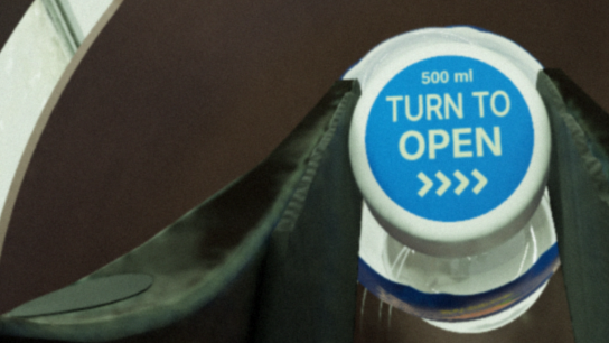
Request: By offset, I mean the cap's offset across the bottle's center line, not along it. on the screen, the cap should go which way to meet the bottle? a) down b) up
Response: b
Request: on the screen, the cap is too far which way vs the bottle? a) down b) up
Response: a
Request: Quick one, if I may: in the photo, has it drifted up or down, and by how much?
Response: Down, 10.8 mm
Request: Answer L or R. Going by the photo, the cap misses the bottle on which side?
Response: R
